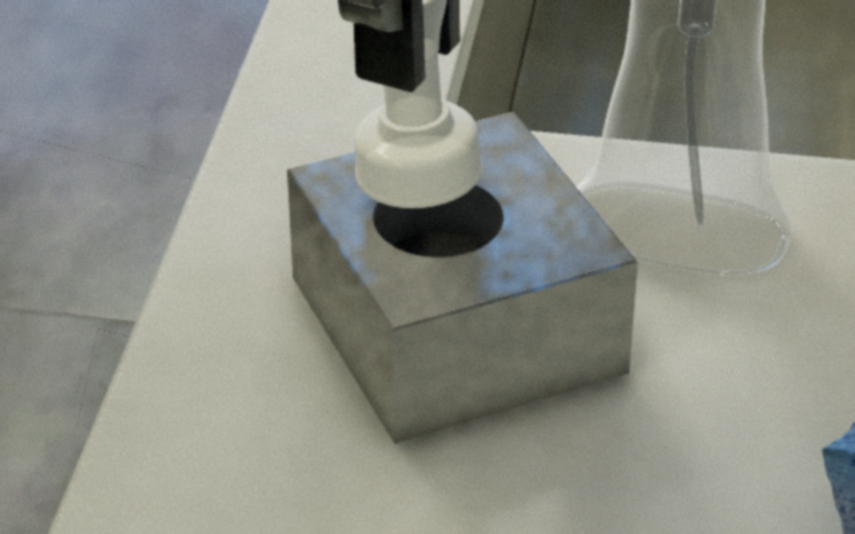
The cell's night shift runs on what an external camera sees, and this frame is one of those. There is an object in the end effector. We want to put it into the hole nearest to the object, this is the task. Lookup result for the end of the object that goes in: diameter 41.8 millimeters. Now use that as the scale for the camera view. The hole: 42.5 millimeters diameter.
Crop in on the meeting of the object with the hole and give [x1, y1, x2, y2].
[310, 20, 600, 310]
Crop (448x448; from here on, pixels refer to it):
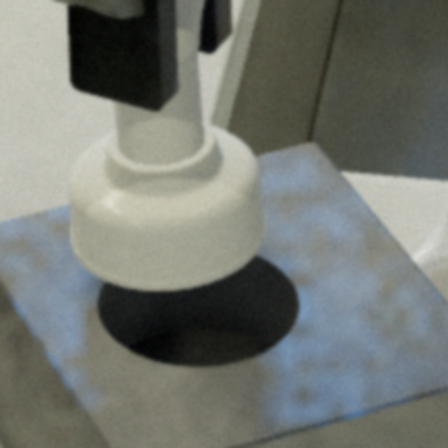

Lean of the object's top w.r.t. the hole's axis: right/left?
Left

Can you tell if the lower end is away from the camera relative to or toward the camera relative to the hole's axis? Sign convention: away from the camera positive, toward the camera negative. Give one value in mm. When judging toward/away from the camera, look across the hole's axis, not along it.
15.6

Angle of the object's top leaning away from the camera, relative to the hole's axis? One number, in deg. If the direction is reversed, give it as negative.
1

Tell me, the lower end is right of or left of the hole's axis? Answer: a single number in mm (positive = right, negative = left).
-6.3

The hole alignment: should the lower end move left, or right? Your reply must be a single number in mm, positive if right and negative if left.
6.3
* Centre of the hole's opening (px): (198, 304)
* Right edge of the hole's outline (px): (299, 303)
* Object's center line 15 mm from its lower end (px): (163, 175)
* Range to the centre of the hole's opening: 69.0 cm
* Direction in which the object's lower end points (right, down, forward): [0.07, 0.79, 0.61]
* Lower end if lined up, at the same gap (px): (198, 277)
